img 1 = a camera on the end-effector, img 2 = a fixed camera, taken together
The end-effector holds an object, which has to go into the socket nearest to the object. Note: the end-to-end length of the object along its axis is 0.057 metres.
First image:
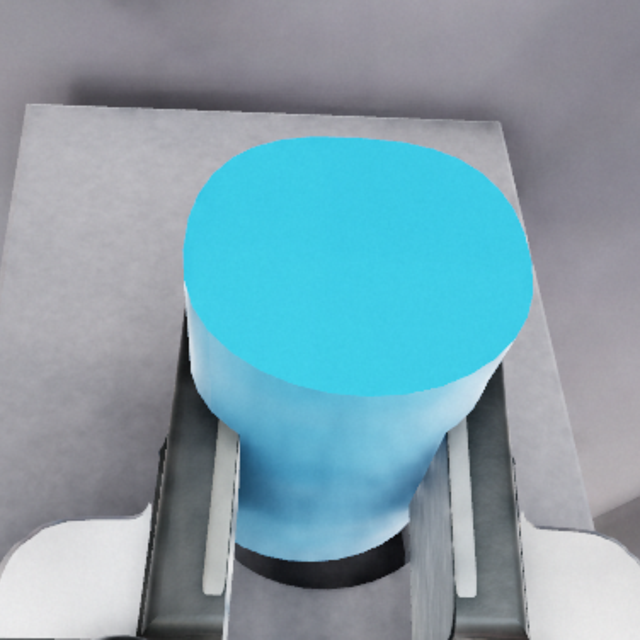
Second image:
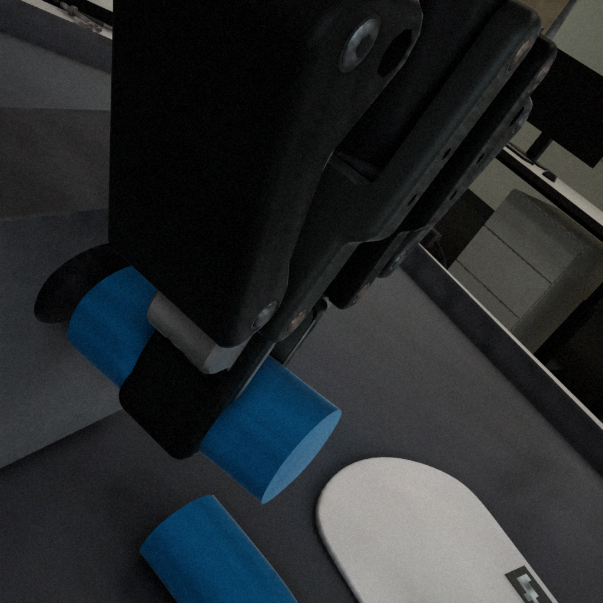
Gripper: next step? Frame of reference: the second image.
Tilt the object's rear end 4.7° left and 3.4° away from the camera, pivoting on its leading end. Shift the object 0.8 mm left and 2.9 mm towards the camera. Then push it straight in.
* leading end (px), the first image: [311, 466]
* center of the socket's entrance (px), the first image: [325, 496]
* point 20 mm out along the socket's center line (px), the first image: [344, 437]
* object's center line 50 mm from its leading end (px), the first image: [368, 299]
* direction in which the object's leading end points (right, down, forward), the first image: [-0.17, 0.50, 0.85]
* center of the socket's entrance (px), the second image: [91, 282]
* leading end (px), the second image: [119, 305]
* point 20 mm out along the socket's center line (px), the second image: [146, 337]
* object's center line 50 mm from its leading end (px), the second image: [276, 435]
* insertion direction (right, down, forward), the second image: [-0.72, -0.65, 0.26]
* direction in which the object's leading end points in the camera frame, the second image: [-0.77, -0.57, 0.30]
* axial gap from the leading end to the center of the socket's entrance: 8.1 mm
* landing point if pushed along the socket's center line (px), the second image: [98, 284]
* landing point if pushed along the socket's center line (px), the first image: [305, 488]
